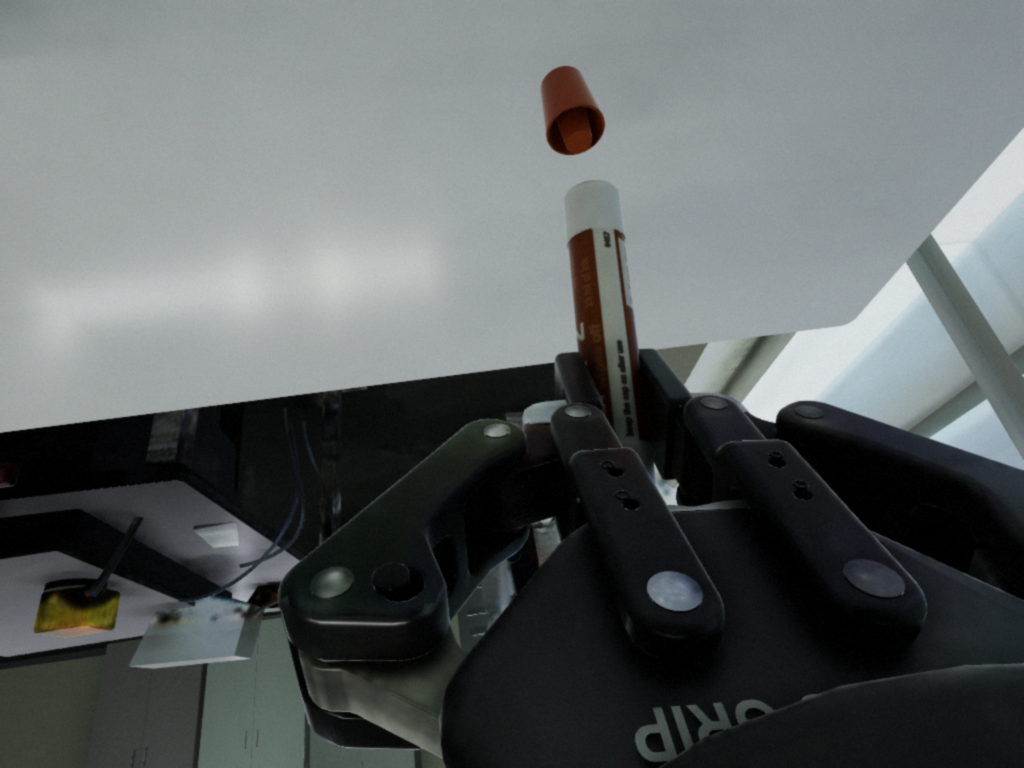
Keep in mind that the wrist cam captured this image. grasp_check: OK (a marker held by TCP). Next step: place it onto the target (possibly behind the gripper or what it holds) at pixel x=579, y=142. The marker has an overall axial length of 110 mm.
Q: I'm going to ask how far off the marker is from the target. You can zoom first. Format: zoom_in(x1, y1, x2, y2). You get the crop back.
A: zoom_in(500, 120, 710, 330)
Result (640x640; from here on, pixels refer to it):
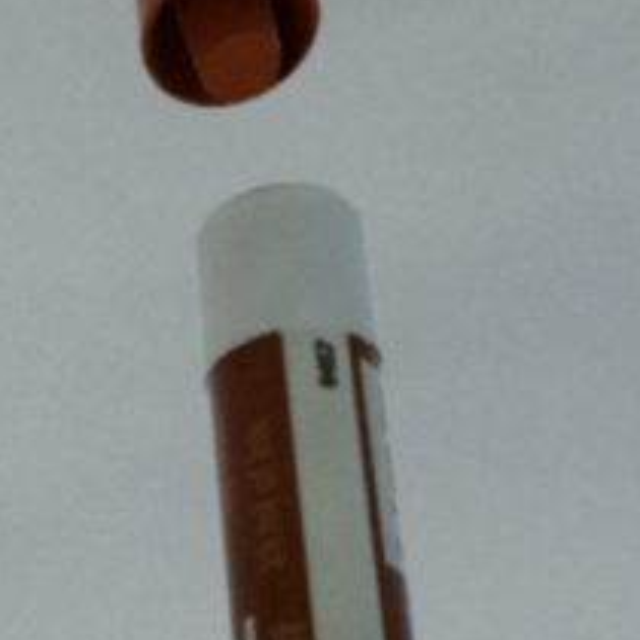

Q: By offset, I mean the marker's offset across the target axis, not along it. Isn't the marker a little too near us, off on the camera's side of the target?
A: No

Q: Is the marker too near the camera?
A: No

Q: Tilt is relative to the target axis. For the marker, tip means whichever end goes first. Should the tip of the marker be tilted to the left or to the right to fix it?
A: The tip should be tilted to the left.

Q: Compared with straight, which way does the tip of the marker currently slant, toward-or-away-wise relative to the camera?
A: Toward the camera

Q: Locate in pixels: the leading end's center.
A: (277, 235)

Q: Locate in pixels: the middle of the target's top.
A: (241, 69)

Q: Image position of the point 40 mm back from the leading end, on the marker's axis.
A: (315, 587)

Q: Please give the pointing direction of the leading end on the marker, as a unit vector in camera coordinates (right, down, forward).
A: [-0.05, -0.94, 0.33]

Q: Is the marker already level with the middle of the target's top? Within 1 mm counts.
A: No

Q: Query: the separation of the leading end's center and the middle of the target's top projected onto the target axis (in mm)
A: 15.8 mm

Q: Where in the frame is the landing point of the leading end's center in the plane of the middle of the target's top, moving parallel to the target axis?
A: (246, 129)
